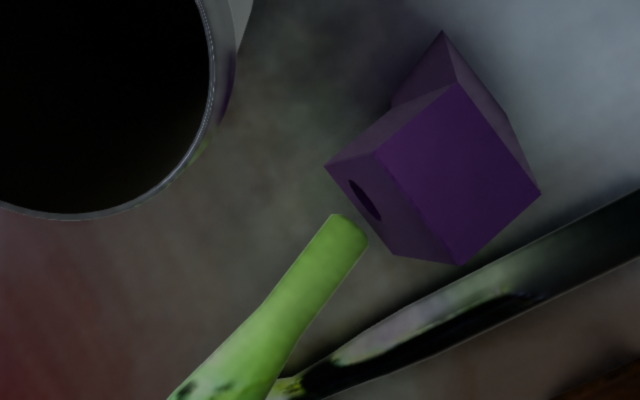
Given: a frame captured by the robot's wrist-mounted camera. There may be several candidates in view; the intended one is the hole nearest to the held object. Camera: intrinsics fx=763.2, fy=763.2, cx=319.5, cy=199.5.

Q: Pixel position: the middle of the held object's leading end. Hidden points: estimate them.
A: (355, 223)
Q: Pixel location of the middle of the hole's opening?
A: (365, 200)
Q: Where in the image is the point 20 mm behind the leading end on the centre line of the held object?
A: (302, 292)
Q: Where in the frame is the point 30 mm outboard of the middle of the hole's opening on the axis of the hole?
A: (262, 288)
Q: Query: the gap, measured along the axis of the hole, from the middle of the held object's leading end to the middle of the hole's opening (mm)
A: 3.8 mm
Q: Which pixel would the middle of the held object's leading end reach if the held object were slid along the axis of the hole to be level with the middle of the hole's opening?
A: (367, 213)
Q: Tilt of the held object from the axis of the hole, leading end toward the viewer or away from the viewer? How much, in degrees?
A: away, 1°
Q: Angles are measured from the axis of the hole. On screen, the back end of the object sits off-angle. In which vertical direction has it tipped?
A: Down
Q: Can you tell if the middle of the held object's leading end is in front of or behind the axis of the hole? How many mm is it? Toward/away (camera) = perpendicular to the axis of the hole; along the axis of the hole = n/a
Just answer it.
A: behind, 6.3 mm
